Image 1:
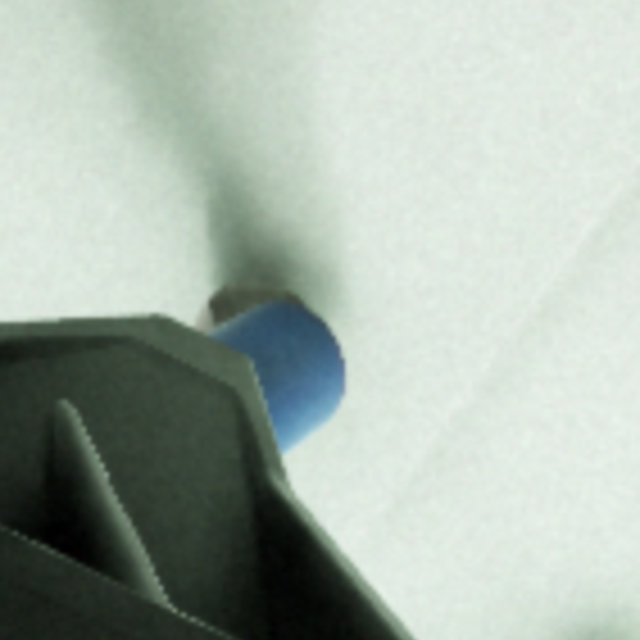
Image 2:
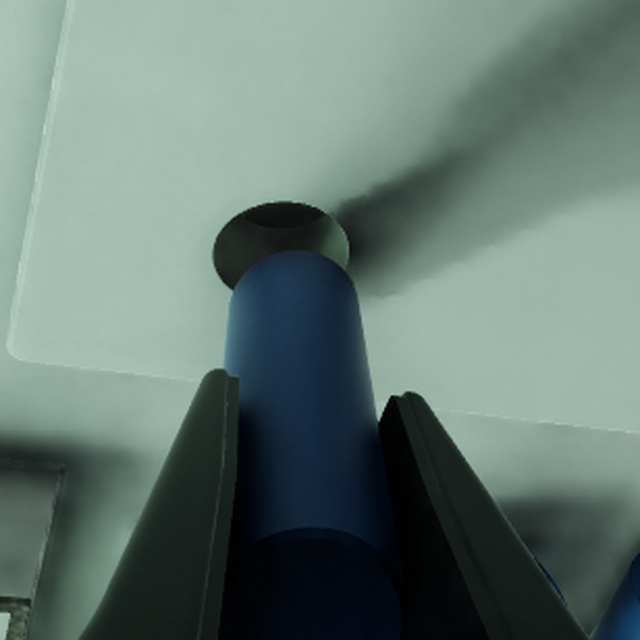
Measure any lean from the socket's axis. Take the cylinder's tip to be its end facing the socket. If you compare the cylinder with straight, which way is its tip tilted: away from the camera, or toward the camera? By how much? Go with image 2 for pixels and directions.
Away from the camera, 20 degrees
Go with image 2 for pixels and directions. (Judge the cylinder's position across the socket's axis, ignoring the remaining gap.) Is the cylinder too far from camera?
Yes
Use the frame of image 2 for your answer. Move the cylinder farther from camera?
No
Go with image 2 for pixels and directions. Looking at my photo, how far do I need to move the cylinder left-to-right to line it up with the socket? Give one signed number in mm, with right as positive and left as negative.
-2 mm
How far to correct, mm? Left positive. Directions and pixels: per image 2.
2 mm
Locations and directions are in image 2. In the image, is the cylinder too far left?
No
